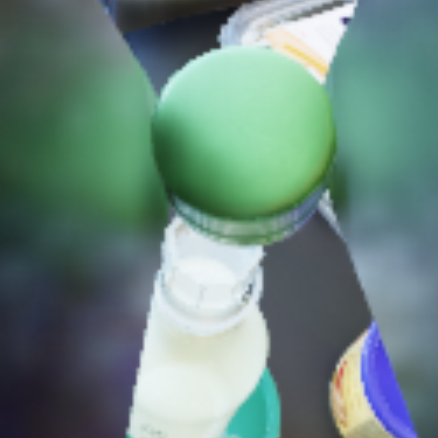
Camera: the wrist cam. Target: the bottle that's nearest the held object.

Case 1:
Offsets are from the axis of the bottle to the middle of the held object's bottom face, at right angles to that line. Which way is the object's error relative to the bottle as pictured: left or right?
Right
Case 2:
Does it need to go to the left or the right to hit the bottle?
left
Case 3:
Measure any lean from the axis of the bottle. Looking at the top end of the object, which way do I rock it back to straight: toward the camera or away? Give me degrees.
Away from the camera, 18°
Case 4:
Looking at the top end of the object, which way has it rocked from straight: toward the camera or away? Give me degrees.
Toward the camera, 18°
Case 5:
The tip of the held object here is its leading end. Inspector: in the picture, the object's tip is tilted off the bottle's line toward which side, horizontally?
Right
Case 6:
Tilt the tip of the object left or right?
Left
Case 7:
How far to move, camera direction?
5.4 mm away from the camera.
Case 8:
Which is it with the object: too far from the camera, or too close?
Too close to the camera, 5.4 mm.
